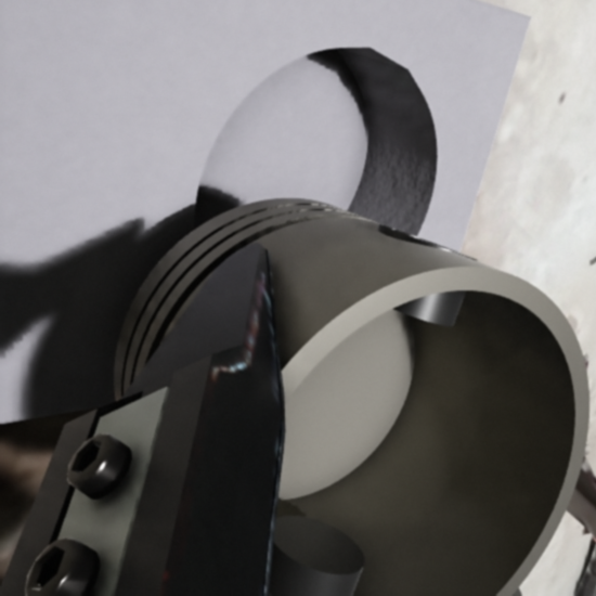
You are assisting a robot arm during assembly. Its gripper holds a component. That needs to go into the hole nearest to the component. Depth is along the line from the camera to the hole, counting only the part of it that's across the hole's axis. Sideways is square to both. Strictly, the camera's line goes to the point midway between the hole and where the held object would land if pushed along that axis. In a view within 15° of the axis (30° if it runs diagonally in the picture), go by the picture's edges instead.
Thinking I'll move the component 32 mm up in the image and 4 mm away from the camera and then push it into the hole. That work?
Not yet. Swing the component's tail end 3° down in the image and 12° away from the camera, pivoting on its leading end. Then make that move, and guide it straight in.
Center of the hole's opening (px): x=329, y=198
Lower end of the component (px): x=275, y=352
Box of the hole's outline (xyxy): [194, 47, 436, 332]
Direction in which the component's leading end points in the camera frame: [-0.50, -0.24, 0.83]
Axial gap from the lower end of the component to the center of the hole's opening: 18 mm
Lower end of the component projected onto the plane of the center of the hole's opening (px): x=228, y=311
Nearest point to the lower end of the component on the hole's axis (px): x=383, y=228
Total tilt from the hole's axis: 13°
